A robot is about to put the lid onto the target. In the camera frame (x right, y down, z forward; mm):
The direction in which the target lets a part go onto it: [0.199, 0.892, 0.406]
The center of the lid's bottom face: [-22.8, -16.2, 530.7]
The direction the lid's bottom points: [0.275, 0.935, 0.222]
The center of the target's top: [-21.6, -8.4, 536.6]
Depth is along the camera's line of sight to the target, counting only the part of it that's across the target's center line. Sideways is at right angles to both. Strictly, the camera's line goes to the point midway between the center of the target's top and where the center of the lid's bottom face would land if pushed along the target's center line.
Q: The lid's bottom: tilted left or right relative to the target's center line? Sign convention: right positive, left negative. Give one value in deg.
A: 3.3

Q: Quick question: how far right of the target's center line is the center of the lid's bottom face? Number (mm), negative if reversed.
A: 0

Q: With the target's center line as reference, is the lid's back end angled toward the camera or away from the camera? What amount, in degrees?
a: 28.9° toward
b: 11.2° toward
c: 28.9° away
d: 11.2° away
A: d

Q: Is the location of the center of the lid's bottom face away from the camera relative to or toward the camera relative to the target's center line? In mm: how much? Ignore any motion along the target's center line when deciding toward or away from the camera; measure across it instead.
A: toward, 2 mm
